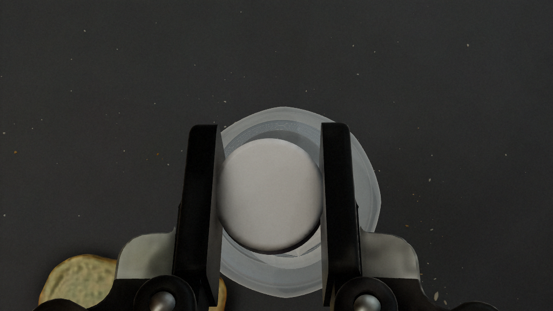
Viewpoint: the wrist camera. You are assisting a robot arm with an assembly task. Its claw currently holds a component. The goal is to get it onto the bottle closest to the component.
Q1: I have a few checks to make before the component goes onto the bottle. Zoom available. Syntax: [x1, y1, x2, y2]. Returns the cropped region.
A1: [190, 90, 380, 280]
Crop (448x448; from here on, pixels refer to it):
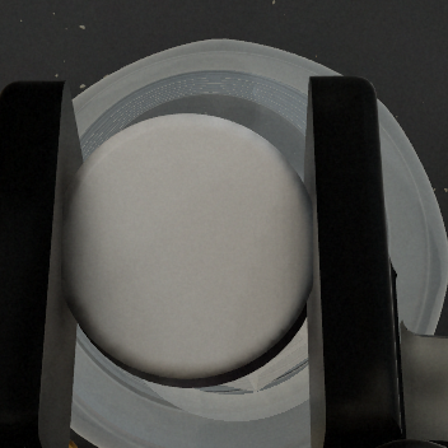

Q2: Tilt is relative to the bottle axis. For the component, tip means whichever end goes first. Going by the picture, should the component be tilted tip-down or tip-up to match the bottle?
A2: tip-up

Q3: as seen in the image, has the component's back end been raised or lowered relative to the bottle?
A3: it's been raised.

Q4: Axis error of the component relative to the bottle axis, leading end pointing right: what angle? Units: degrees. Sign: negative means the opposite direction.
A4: 2

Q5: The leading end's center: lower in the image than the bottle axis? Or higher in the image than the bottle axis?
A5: higher

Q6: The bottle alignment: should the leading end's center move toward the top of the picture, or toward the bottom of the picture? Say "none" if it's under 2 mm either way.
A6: down
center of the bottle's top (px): [236, 293]
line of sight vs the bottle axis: 5°
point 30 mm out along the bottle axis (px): [247, 322]
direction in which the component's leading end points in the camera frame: [0.02, 0.15, 0.99]
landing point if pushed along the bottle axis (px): [190, 255]
